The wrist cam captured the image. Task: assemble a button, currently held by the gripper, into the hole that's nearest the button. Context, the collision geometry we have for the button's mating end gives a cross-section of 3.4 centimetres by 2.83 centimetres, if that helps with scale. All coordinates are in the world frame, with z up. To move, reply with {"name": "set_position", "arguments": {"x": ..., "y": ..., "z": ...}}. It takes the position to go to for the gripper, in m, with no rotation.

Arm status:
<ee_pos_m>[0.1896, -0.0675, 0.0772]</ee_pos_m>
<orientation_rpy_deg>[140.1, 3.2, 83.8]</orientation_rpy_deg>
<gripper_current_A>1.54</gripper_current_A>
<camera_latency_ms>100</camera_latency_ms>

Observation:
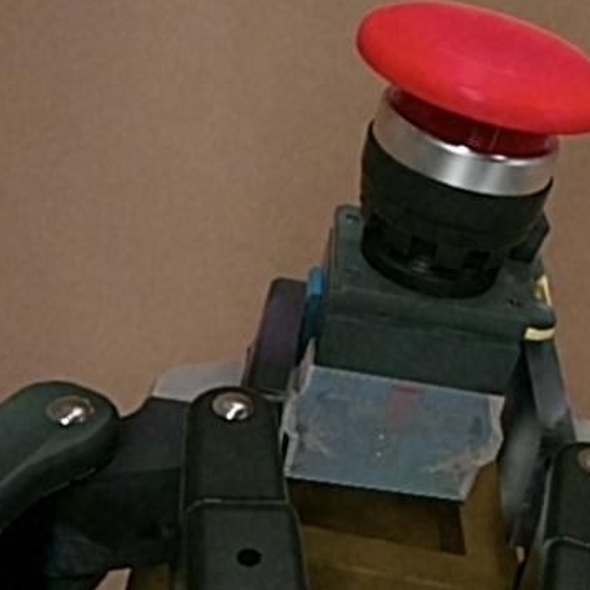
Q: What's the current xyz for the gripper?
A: [0.1896, -0.0675, 0.0772]
